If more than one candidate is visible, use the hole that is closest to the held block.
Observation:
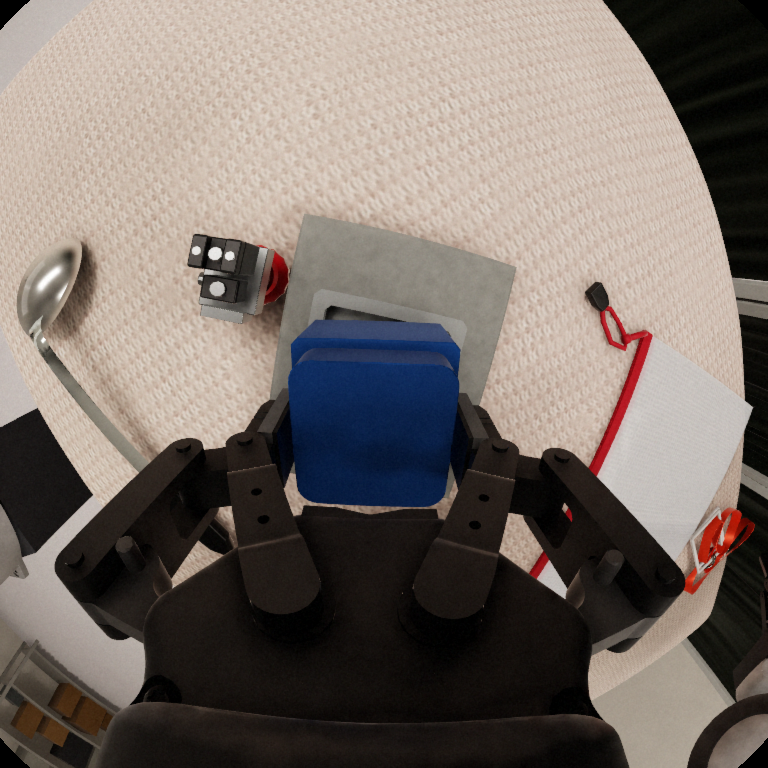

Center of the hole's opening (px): (376, 382)
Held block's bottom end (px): (375, 386)
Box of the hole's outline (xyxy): [303, 304, 453, 451]
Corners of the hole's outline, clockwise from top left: (326, 304), (453, 332), (420, 451), (303, 429)
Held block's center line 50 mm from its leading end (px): (372, 438)
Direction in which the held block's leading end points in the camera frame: [0.00, -0.35, 0.94]
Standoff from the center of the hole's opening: 7.3 mm
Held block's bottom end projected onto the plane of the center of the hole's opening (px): (375, 381)
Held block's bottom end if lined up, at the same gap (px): (376, 386)
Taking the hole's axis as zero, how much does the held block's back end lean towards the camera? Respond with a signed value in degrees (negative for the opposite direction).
-3.8
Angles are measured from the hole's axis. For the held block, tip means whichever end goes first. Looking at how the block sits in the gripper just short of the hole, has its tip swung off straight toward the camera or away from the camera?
Its tip has swung 3.8° toward the camera.
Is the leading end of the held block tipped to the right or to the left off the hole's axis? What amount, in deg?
Right, 4.8°
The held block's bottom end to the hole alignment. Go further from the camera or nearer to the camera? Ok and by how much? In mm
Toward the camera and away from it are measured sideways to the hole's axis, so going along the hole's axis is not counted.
Further, 0.4 mm
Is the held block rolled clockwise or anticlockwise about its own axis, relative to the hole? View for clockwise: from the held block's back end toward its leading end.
Anticlockwise
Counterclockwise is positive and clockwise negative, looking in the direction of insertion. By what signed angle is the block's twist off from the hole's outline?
+11.0°
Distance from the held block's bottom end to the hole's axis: 0.5 mm
